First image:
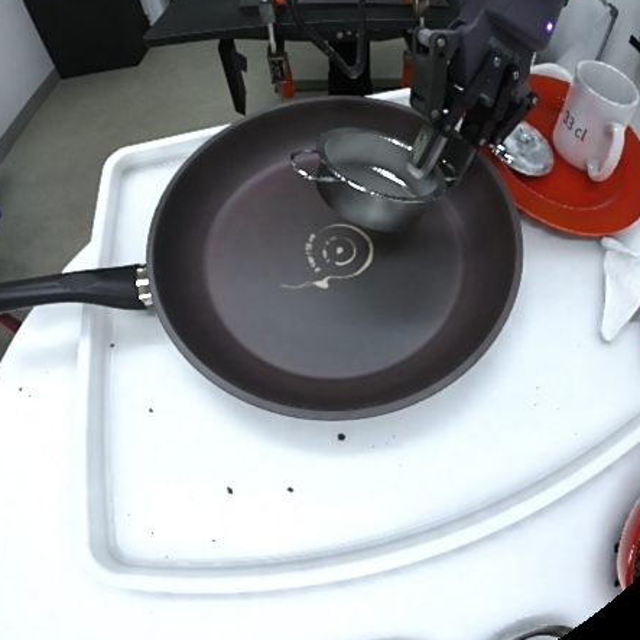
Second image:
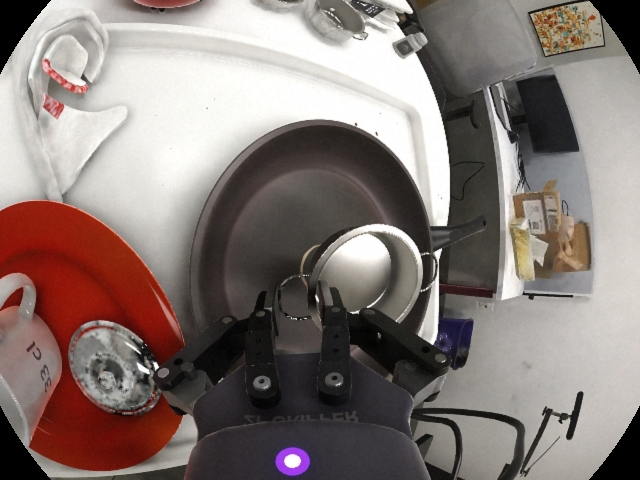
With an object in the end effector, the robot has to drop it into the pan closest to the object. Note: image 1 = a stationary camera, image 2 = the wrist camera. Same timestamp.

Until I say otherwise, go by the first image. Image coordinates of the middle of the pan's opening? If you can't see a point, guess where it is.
(334, 214)

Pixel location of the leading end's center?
(369, 196)

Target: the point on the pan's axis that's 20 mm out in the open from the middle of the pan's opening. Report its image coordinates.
(333, 198)

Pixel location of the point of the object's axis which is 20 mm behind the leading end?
(377, 174)

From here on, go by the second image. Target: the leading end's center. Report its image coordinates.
(354, 274)

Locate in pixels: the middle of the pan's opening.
(358, 275)

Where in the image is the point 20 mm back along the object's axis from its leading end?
(364, 283)

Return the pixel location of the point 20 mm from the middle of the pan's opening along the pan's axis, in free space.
(373, 277)

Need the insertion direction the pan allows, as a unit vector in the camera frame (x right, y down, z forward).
[-0.59, 0.01, 0.81]

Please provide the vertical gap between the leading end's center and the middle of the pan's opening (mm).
21.5

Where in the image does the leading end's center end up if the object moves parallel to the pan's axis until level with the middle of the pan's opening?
(338, 272)

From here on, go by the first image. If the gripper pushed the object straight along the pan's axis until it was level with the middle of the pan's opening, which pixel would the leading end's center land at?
(367, 213)

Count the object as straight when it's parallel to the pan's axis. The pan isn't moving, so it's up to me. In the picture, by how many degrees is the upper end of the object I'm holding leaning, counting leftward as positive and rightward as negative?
-15.3°

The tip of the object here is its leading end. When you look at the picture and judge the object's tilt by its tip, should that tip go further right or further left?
The tip should go further right.

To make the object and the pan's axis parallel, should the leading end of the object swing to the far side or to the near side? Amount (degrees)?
18.1 degrees to the far side

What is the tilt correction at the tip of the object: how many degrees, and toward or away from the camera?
18.1° away from the camera

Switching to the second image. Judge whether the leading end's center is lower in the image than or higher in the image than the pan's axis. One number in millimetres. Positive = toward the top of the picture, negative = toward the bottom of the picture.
0.0
